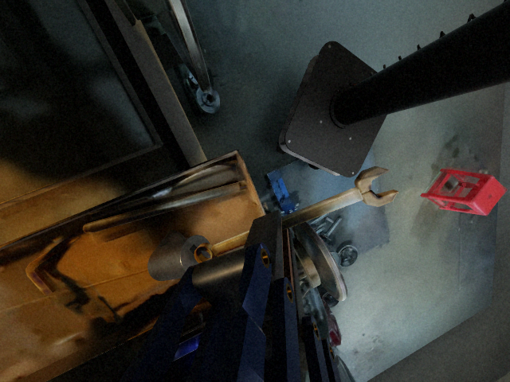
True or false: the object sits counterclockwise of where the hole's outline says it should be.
False.
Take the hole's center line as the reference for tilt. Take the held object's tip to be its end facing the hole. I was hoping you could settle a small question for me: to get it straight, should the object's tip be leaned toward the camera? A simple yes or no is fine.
No
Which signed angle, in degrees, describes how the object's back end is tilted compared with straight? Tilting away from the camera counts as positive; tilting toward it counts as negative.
+9°
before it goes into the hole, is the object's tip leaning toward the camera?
yes
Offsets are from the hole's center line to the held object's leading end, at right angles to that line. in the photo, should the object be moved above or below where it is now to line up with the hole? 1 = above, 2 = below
1
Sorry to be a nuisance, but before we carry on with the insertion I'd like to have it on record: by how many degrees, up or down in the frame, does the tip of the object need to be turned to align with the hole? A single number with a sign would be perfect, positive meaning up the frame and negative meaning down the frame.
+6°
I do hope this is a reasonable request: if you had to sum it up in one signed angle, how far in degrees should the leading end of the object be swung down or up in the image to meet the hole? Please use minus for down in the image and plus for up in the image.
+6°
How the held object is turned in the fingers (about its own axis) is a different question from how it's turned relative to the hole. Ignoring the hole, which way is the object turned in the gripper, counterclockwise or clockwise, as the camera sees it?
It's turned clockwise in the gripper.
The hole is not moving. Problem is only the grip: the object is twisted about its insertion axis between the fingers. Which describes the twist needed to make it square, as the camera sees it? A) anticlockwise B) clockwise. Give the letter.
A
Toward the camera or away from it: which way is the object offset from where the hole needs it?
Toward
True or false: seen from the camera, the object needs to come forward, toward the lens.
False
